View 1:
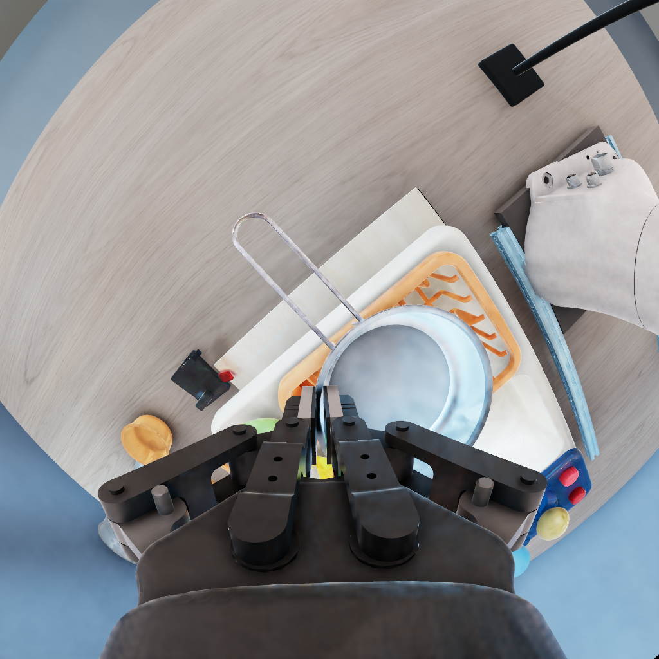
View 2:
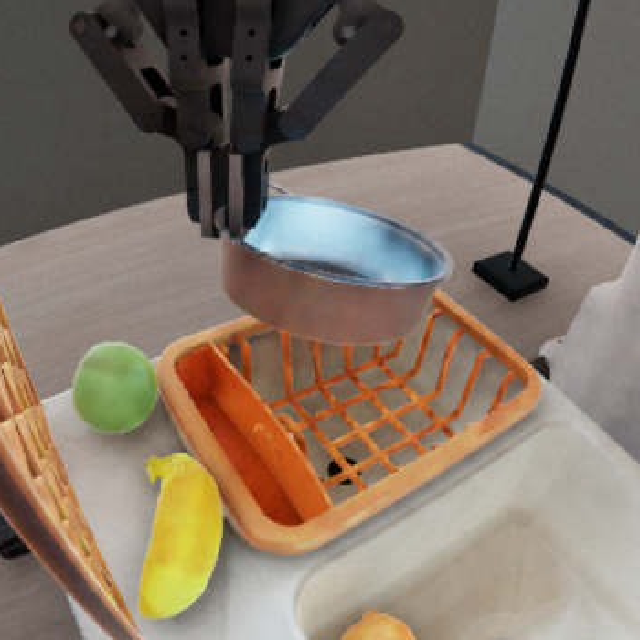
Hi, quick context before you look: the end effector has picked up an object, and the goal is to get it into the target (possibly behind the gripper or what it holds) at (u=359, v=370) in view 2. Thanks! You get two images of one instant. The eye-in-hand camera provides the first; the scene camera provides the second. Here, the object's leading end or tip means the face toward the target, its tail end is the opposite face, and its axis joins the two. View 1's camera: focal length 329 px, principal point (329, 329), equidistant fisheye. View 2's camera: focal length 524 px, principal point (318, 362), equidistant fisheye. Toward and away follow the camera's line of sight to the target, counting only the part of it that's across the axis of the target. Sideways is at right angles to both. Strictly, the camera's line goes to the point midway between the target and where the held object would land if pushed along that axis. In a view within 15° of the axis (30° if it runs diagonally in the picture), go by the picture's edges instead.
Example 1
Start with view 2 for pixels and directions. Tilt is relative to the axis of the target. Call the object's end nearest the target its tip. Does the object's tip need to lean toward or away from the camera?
It needs to lean away from the camera.
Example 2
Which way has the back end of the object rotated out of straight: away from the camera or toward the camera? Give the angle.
Away from the camera, 12°
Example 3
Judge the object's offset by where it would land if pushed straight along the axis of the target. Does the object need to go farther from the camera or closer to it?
Closer to the camera, by 13.3 mm.
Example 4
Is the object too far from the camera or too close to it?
Too far from the camera, by 13.3 mm.
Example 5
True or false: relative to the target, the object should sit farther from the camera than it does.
False
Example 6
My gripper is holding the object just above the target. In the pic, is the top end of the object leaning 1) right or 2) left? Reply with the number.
1
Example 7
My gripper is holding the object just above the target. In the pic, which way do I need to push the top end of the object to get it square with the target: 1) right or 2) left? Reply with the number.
2
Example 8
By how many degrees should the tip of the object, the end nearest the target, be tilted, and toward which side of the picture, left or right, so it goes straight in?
7° to the right
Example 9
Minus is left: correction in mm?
20.4 mm
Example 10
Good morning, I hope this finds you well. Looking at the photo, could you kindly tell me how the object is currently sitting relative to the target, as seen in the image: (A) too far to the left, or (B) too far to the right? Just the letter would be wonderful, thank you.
A
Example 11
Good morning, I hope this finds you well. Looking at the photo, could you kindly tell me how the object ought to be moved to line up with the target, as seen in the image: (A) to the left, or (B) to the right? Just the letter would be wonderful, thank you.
B
